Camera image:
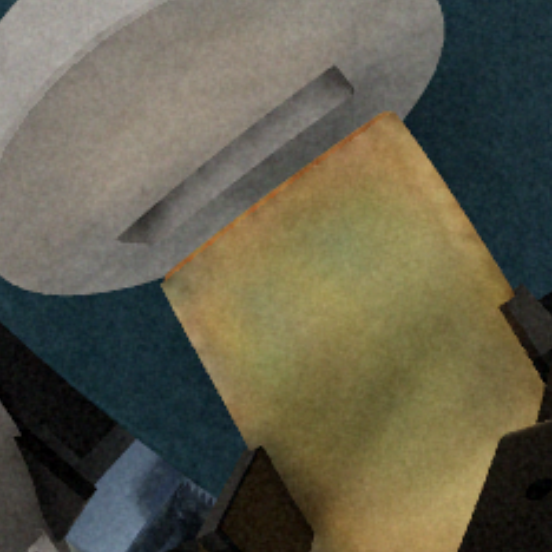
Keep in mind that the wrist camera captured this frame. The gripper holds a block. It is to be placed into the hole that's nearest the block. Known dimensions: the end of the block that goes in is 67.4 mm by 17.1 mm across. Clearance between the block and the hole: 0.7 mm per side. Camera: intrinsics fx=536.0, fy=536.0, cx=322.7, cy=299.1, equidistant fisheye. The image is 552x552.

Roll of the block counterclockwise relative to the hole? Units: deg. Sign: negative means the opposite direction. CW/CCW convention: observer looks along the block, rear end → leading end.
-0.7
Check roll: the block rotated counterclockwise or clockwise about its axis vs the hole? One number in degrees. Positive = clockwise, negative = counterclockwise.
0.7
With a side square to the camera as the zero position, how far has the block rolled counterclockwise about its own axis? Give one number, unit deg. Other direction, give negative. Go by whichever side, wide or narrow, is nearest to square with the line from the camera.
14.5
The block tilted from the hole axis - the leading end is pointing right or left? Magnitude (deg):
0.8° left
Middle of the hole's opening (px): (231,164)
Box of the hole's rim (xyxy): [113, 64, 357, 245]
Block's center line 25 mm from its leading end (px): (331,285)
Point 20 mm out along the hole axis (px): (270,231)
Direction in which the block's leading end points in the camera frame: [-0.52, -0.85, 0.12]
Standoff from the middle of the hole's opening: 13.2 mm
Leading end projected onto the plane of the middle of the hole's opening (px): (250,152)
